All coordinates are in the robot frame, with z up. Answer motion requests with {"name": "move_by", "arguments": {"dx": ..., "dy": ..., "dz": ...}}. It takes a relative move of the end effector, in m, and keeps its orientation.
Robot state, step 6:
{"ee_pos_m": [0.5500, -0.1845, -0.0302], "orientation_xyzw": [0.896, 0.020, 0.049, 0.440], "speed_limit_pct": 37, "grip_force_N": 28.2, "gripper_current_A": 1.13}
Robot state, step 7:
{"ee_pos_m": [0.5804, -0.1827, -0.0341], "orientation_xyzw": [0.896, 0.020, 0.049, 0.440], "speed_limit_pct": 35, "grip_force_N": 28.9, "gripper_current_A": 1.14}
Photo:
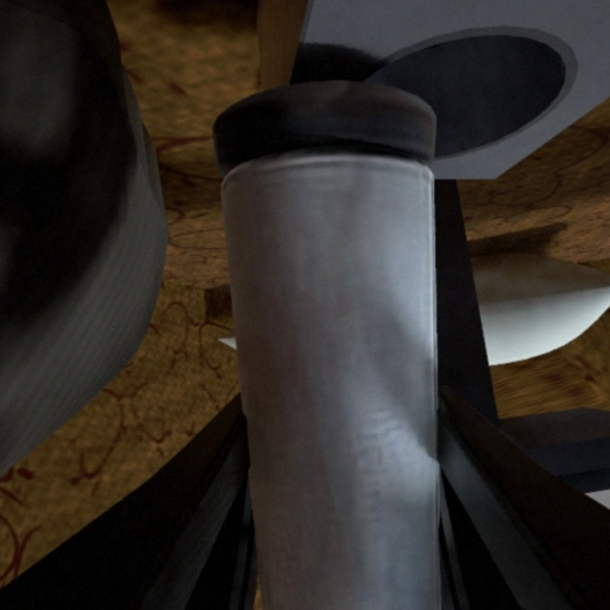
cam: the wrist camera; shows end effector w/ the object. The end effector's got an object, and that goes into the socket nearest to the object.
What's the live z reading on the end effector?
-0.0341
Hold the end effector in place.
{"name": "move_by", "arguments": {"dx": 0.0000, "dy": 0.0000, "dz": 0.0000}}
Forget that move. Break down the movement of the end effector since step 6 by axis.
[0.0304, 0.0018, -0.0039]
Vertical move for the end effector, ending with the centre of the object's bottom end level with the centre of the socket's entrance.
{"name": "move_by", "arguments": {"dx": 0.0000, "dy": 0.0000, "dz": -0.0051}}
